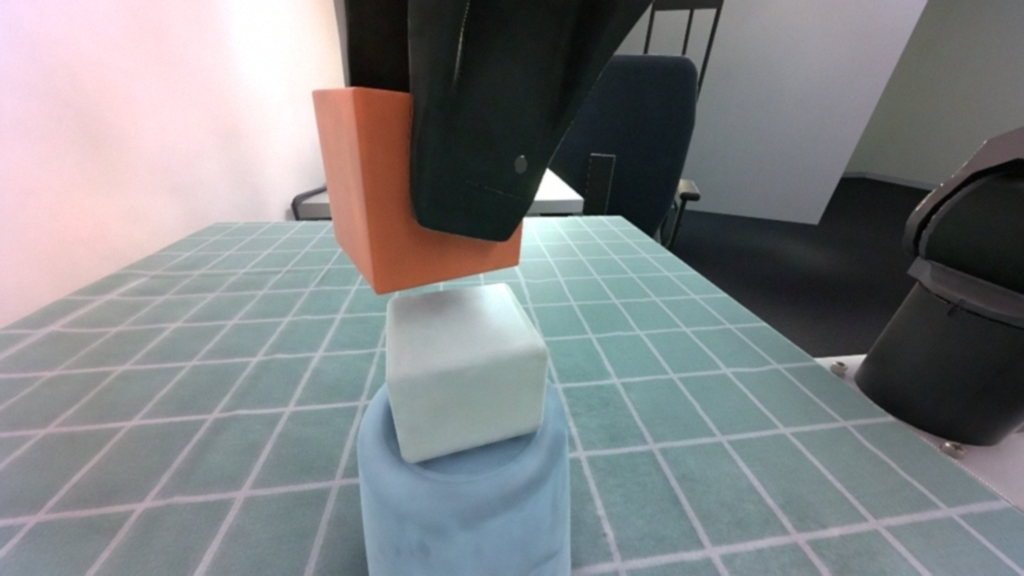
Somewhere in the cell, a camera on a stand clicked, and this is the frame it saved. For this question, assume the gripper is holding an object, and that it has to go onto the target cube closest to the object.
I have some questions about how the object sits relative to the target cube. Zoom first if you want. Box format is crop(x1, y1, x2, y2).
crop(210, 60, 610, 460)
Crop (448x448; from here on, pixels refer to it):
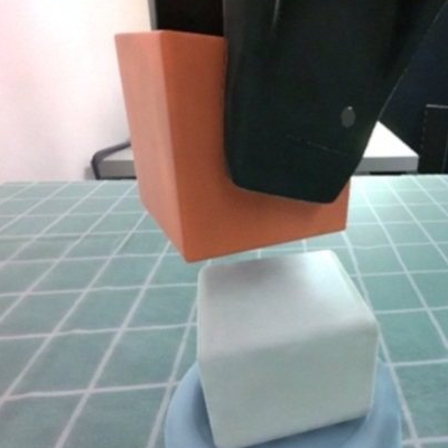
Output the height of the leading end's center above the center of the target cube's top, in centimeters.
1.1
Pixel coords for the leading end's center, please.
(241, 217)
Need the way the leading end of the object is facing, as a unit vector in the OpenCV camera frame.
[-0.08, 0.89, 0.44]
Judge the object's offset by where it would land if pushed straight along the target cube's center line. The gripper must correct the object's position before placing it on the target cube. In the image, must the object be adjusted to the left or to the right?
To the right
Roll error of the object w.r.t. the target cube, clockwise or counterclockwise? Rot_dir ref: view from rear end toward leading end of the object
Counterclockwise
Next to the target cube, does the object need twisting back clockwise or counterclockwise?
clockwise
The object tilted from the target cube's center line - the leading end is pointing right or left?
Left
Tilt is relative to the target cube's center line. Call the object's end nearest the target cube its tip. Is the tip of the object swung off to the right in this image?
No.
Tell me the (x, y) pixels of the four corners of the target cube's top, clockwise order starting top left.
(198, 262), (333, 245), (382, 323), (197, 358)
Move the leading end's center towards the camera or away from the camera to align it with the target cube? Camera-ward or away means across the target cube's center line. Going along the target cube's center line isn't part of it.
Towards
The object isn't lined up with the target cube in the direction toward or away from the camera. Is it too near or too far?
Too far
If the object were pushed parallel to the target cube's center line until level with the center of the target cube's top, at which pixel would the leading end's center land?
(245, 258)
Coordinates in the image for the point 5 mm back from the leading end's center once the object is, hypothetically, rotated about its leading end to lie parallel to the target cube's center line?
(238, 196)
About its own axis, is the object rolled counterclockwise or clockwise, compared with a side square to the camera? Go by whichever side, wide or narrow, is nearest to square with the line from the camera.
Counterclockwise
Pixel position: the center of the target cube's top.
(280, 289)
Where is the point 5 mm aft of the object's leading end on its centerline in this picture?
(240, 196)
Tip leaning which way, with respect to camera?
Toward the camera.
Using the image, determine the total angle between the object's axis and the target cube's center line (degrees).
4.5
